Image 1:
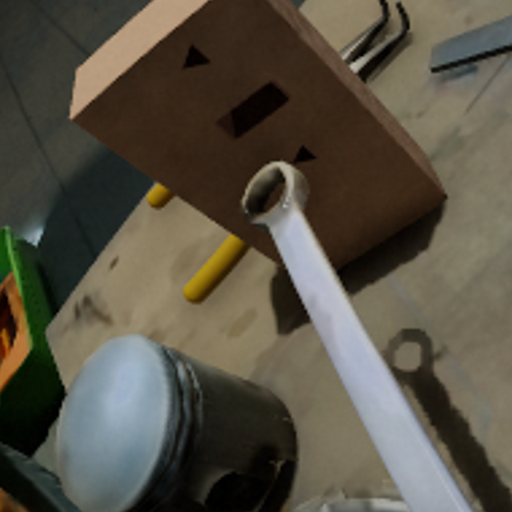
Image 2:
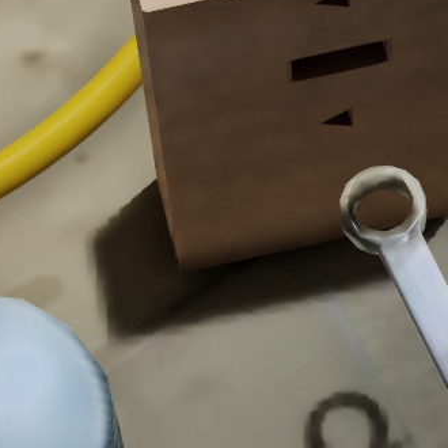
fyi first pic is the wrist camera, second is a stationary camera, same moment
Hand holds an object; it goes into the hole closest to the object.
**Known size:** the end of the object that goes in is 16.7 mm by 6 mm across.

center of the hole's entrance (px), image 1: [253, 111]
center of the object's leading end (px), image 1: [265, 177]
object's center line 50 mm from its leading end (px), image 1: [340, 326]
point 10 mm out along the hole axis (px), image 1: [258, 133]
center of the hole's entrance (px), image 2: [339, 61]
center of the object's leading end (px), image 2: [366, 175]
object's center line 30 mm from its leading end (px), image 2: [431, 302]
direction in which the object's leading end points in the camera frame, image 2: [-0.35, -0.79, 0.51]
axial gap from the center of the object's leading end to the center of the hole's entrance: 26.1 mm
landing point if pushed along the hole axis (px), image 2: [334, 62]
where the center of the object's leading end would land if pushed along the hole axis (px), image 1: [250, 113]
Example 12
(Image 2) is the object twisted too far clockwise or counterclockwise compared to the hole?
counterclockwise
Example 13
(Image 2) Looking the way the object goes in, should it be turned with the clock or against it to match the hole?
With it
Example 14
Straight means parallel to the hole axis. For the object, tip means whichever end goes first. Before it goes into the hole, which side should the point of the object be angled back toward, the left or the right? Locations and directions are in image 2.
It should be angled back toward the right.
